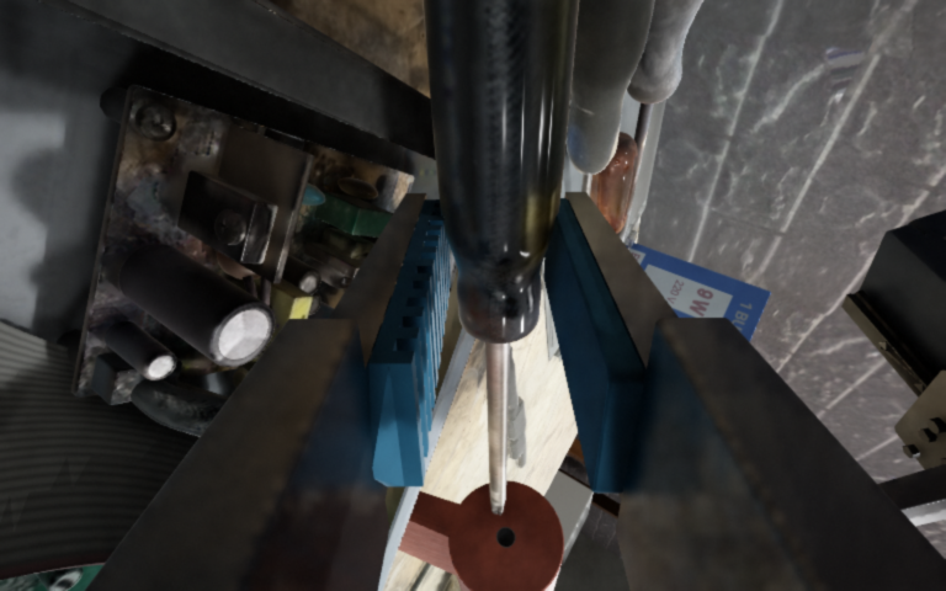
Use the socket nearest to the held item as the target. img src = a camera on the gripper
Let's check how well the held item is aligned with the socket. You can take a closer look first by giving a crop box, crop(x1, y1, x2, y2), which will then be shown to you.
crop(420, 430, 550, 560)
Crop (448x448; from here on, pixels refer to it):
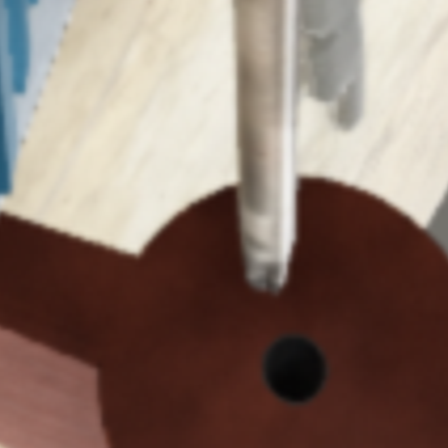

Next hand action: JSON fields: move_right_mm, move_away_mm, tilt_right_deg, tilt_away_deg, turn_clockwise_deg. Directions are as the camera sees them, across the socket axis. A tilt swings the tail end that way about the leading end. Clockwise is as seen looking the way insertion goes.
{"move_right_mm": 2.4, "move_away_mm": -5.1, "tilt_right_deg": -1, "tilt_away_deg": -3, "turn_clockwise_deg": 0}

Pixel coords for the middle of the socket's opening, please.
(294, 369)

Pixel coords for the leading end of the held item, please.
(267, 284)

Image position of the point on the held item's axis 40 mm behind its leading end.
(268, 93)

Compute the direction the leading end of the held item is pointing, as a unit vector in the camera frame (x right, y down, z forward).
[0.03, 0.71, 0.71]

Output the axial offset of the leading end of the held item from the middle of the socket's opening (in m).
0.010 m

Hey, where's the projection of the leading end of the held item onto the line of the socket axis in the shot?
(294, 337)

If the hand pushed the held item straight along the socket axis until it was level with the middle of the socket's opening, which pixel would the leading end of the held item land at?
(269, 317)

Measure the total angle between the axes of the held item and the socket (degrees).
3°
